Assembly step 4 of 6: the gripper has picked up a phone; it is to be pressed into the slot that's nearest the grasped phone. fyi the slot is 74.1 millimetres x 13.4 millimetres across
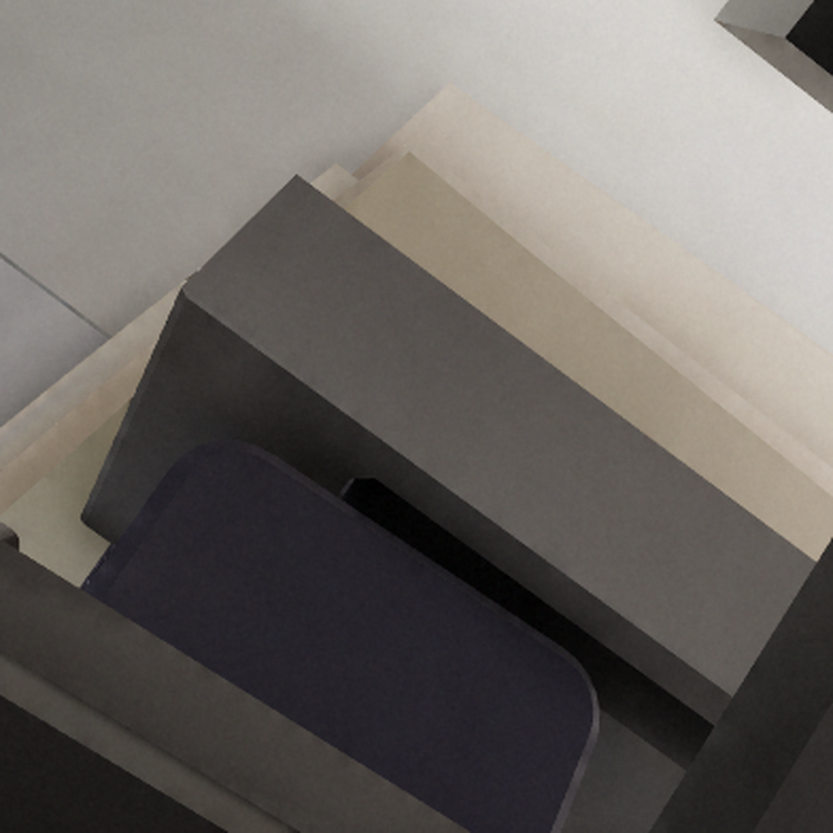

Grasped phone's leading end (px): [414, 555]
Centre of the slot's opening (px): [549, 639]
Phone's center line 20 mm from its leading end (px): [349, 677]
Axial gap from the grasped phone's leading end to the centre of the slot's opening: 2.7 mm
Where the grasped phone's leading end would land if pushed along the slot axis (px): [422, 542]
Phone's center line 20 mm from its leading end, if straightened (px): [346, 664]
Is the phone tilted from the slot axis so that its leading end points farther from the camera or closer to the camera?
Closer
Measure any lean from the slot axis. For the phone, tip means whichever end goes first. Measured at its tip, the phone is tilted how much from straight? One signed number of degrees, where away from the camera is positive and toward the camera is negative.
-9.9°
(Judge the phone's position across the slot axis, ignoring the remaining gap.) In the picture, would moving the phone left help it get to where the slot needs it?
No
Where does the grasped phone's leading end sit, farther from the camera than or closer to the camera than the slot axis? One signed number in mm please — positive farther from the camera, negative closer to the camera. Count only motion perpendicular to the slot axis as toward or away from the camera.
-5.6
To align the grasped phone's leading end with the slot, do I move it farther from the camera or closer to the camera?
Farther
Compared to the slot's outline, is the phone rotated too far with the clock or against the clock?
with
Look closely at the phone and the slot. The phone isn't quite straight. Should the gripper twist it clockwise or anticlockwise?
anticlockwise
